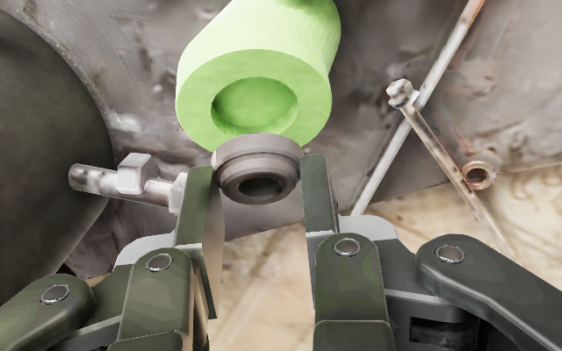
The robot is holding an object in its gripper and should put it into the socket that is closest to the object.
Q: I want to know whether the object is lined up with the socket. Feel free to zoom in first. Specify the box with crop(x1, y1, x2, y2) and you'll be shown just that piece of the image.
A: crop(160, 30, 350, 220)
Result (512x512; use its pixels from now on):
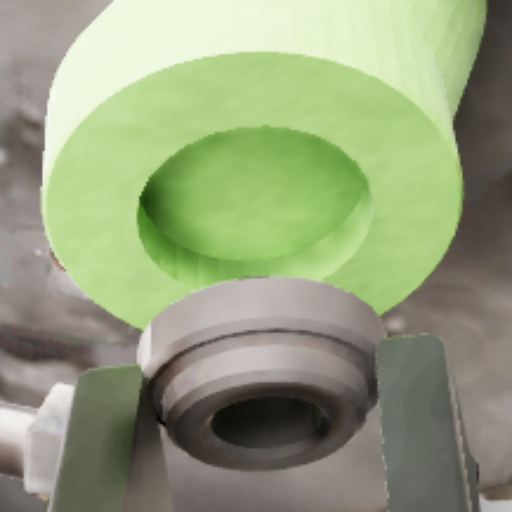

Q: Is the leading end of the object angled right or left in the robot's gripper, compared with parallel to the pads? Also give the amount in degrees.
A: 0°

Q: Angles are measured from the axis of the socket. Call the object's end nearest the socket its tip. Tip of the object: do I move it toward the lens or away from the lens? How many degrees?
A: Away from the lens, 8°

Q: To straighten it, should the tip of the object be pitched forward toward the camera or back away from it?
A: The tip should be pitched back away from the camera.
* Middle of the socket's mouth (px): (255, 218)
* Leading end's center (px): (262, 342)
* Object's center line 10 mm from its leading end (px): (266, 429)
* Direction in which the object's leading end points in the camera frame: [-0.07, -0.86, 0.50]
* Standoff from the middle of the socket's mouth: 17.4 mm
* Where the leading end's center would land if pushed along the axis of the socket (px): (254, 221)
